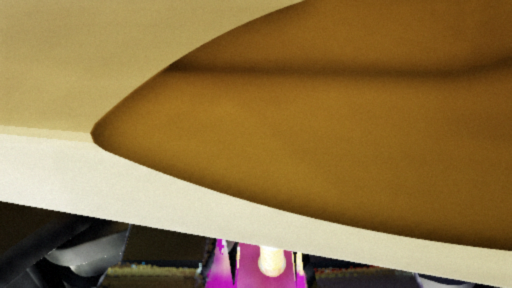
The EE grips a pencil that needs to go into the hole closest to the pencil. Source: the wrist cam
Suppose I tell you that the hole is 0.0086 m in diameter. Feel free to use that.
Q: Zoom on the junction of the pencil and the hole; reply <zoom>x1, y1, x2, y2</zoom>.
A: <zoom>220, 188, 320, 288</zoom>
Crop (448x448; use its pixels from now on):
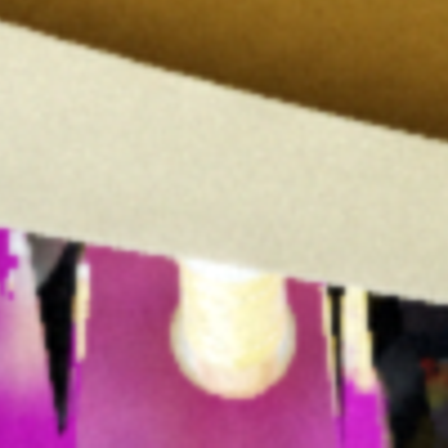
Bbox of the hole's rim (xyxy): [179, 280, 287, 388]
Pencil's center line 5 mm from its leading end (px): [235, 329]
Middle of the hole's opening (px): [233, 333]
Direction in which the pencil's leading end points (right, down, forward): [0.05, 0.76, 0.65]
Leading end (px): [236, 367]
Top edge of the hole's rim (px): [232, 279]
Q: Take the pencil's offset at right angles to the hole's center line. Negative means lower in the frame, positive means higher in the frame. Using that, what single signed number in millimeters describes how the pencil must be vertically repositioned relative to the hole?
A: +3.1 mm
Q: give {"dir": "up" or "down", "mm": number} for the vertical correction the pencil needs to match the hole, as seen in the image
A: {"dir": "up", "mm": 3.1}
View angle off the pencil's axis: 34°
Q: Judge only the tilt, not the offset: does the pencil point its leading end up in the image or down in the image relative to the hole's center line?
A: Down
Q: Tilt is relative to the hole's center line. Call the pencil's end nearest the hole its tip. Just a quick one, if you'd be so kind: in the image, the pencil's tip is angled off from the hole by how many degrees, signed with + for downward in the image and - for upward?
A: +22°
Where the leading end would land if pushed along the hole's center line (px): [236, 372]
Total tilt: 22°
